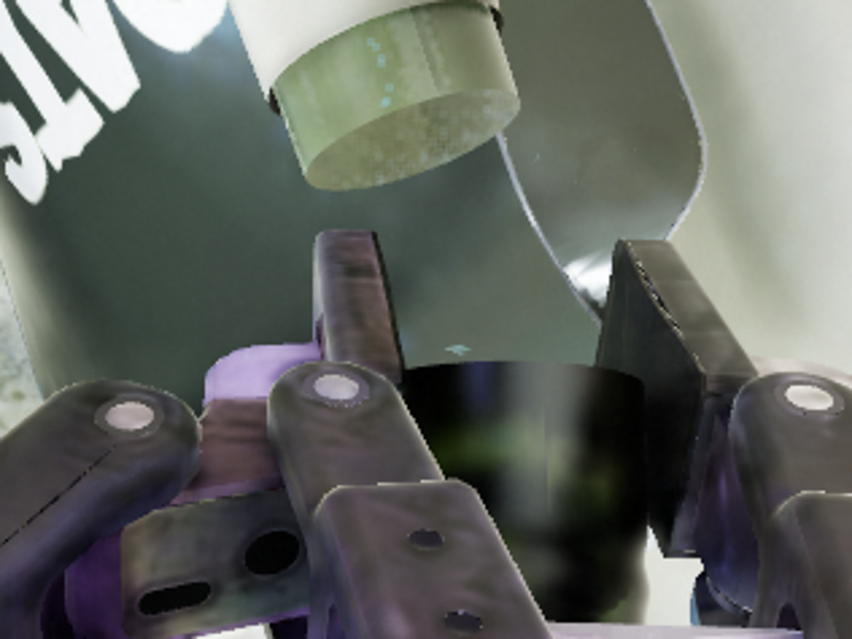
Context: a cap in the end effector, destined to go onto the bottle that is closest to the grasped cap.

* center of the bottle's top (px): [412, 142]
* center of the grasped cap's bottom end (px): [503, 389]
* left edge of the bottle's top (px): [305, 182]
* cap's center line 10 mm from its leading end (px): [504, 477]
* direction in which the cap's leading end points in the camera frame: [0.03, -0.98, 0.22]
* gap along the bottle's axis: 32 mm
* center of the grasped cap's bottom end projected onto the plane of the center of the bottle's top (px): [412, 128]
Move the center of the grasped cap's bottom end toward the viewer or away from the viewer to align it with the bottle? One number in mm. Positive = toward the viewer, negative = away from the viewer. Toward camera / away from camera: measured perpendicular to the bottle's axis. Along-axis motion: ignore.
-5
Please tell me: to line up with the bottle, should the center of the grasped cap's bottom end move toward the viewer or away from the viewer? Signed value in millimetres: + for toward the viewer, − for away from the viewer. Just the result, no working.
-5
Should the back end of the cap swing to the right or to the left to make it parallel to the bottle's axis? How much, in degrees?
18 degrees right
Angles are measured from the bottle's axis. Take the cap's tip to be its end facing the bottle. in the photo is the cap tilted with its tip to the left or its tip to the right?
right
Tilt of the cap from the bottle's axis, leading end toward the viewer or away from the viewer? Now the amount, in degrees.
5 degrees away
